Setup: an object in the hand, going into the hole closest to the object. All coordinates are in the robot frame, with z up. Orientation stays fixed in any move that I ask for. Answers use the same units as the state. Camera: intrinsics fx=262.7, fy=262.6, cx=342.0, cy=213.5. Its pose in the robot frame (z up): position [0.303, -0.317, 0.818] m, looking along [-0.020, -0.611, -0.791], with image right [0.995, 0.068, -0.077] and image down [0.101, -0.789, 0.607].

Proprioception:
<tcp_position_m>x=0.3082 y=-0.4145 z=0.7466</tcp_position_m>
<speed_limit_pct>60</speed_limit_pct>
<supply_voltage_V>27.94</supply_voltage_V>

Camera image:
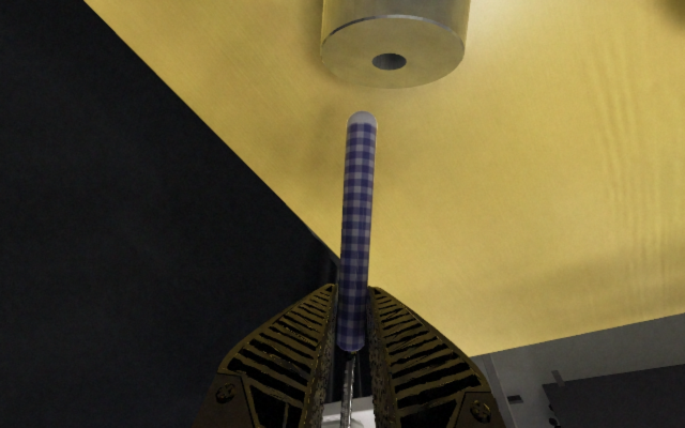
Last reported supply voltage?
27.94 V

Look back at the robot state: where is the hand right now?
x=0.3082 y=-0.4145 z=0.7466

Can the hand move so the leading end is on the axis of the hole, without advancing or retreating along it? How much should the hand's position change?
x=0.0094 y=0.0014 z=0.0019
